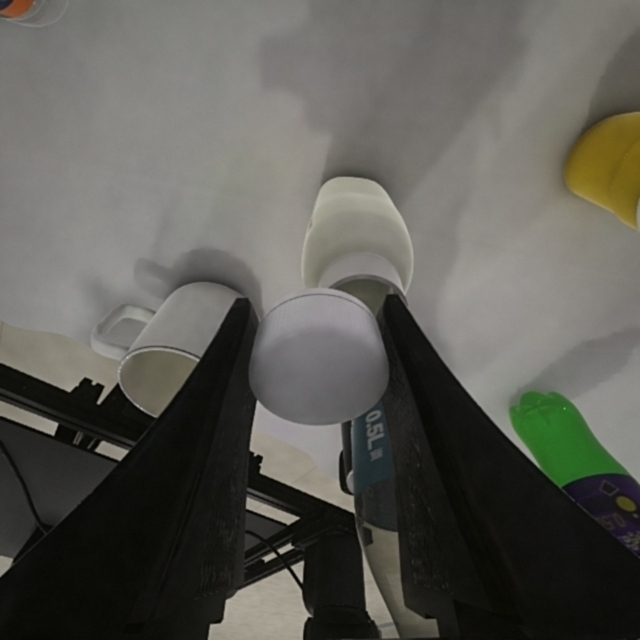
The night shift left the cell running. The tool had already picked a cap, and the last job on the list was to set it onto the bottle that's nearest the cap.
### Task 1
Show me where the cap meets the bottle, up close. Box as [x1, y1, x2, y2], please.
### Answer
[170, 180, 500, 510]
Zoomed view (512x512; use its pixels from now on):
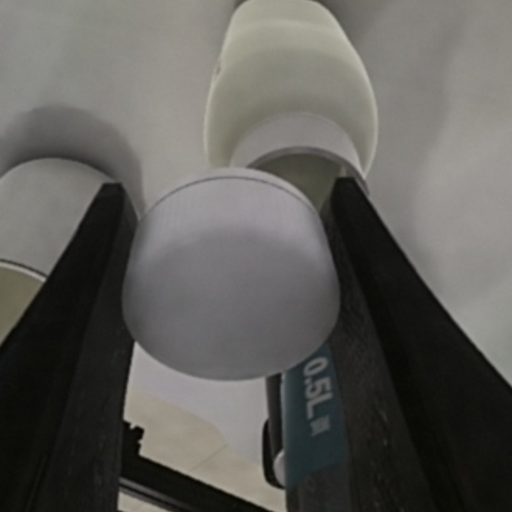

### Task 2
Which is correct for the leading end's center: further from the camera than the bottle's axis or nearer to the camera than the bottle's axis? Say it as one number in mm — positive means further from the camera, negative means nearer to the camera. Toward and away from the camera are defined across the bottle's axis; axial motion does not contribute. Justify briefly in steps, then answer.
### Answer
Leading end at [230, 252], bottle at [297, 211]
Gap along the axis ≈ 16.5 mm
Pushed straight on, it lands at [234, 208]
Its miss has a component of 3.3 px nearer to the camera
Scale that way ≈ 3.59 px/mm
Offset = 3.3 / 3.59 = 0.9 mm
Answer: -0.9

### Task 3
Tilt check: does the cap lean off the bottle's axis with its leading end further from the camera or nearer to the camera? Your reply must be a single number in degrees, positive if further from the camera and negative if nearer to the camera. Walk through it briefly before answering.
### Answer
If it were straight, the cap would be seen about 38° from end-on
It's seen about 37° from end-on
Its rear end leans 38 - 37 = 1° nearer to the camera, so its leading end points further from the camera
Answer: 1

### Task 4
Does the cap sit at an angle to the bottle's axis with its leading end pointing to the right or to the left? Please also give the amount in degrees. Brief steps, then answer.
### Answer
Leading end at [230, 252]
10 mm back along its center line: [230, 285]
If it were straight, that would be at [226, 285]
The difference has a component of 4.0 px to the right
At about 5.34 px/mm, that's 4.0 / 5.34 = 0.7 mm
Its rear end leans asin(0.7 / 10) = 4° that way, so its leading end points to the left
Answer: 4° left

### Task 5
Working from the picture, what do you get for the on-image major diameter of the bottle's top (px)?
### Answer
144

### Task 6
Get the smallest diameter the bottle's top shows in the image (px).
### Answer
120

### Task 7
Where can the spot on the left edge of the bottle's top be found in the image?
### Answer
[225, 212]

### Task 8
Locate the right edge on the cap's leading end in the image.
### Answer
[324, 247]

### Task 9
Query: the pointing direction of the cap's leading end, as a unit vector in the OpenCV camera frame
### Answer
[-0.02, -0.54, 0.84]
